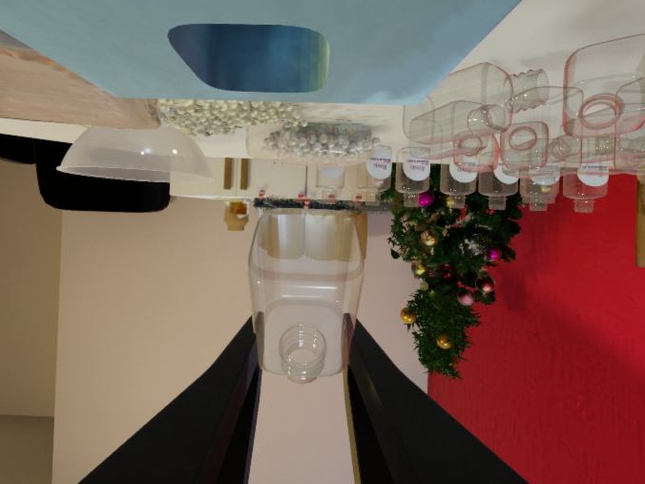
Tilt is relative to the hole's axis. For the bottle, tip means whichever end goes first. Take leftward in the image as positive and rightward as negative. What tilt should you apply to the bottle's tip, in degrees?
-2°
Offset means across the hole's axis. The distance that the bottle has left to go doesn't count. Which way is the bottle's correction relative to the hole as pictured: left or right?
Left
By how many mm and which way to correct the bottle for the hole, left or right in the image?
13.1 mm left
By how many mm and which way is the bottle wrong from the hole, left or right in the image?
13.1 mm right
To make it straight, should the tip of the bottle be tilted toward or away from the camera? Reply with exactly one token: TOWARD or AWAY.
AWAY
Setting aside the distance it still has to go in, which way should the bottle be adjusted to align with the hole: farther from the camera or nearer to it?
Nearer
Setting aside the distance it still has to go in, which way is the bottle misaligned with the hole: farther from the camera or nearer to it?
Farther
